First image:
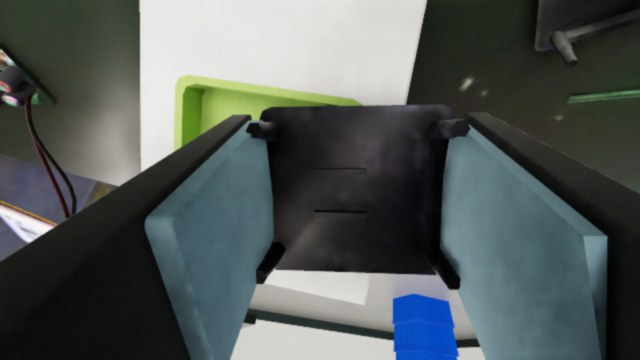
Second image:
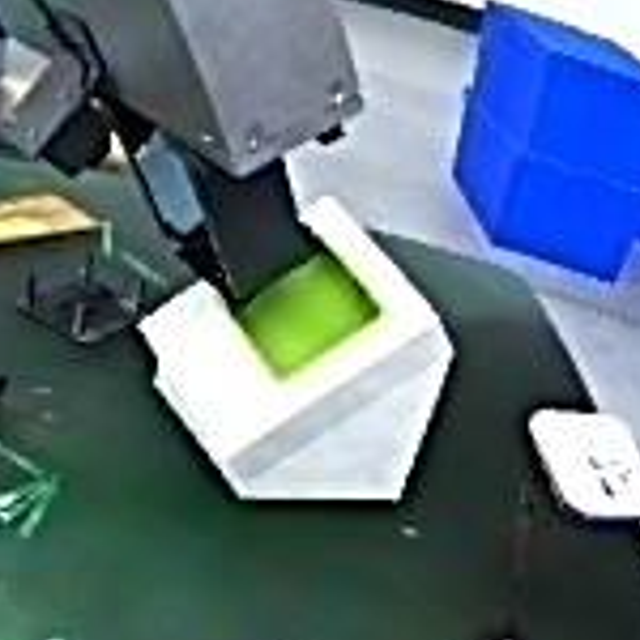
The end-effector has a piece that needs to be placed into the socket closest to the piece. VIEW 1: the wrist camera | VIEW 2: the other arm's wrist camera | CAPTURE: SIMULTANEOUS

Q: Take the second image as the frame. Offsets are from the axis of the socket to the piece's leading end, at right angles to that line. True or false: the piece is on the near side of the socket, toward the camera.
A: False

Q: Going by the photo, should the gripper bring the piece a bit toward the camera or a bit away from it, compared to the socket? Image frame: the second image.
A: A bit toward the camera, 26.9 mm.

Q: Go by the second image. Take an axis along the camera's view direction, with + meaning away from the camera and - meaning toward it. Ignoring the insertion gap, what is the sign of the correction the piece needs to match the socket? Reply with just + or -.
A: -

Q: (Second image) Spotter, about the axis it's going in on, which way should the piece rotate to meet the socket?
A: Clockwise

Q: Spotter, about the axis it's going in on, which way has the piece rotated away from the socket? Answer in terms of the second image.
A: Counterclockwise

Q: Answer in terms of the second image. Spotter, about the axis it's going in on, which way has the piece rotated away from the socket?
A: Counterclockwise

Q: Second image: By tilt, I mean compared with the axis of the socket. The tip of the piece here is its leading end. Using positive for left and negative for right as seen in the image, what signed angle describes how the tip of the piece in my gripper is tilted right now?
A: -5.7°

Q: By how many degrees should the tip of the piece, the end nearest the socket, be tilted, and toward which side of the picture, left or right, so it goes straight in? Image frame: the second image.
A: 5.7° to the left

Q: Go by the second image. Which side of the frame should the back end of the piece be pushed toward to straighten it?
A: Right

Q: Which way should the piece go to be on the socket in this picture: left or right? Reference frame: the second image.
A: right

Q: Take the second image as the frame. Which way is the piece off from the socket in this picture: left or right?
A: left

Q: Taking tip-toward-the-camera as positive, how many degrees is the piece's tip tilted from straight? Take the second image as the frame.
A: 2.0 degrees

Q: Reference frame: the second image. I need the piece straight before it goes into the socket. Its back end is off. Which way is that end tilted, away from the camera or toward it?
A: Away from the camera.
